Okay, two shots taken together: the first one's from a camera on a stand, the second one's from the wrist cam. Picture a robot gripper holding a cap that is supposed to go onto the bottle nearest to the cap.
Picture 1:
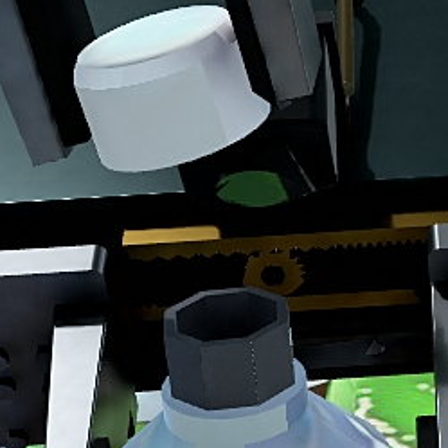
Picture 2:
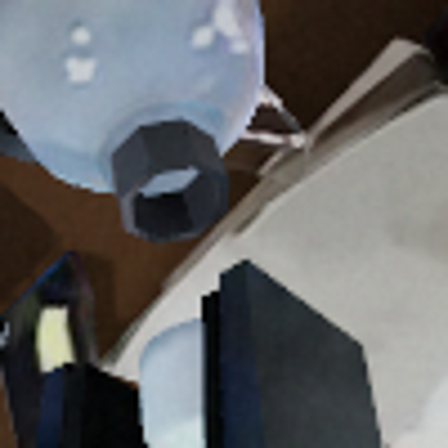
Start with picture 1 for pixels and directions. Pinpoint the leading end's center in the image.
[185, 131]

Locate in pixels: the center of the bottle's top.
[225, 315]

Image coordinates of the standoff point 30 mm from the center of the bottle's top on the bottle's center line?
[200, 101]

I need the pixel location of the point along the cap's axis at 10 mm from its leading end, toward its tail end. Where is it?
[160, 58]

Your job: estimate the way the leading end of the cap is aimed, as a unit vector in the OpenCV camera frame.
[0.26, 0.89, 0.37]

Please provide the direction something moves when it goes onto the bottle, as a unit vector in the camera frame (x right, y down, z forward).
[0.05, 0.92, 0.39]

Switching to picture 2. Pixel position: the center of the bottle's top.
[177, 204]

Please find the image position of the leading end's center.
[220, 356]

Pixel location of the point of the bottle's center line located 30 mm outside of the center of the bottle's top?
[231, 364]

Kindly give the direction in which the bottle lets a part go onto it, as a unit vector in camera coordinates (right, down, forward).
[-0.22, -0.78, 0.59]

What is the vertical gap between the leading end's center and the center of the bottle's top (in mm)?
27 mm

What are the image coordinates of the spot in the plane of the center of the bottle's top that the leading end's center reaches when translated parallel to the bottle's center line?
[173, 217]

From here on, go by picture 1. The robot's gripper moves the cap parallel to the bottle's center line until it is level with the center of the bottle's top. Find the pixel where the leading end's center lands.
[209, 322]

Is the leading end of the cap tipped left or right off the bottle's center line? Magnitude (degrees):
right, 11 degrees

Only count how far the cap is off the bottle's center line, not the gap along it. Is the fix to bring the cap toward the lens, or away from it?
Away from the lens, 1 mm.

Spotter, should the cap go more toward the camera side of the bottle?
No

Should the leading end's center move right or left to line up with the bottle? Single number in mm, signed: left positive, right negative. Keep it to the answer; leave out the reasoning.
-2

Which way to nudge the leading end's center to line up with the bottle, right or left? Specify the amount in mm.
right, 2 mm

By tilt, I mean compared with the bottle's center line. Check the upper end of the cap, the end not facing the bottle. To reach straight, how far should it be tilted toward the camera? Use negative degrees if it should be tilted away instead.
3°

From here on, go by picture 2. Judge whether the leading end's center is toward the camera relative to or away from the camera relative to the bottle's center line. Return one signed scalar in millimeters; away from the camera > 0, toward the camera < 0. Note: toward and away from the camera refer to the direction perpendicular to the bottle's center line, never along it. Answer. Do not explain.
2

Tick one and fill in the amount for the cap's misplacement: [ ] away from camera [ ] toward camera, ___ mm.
Away from camera, 2 mm
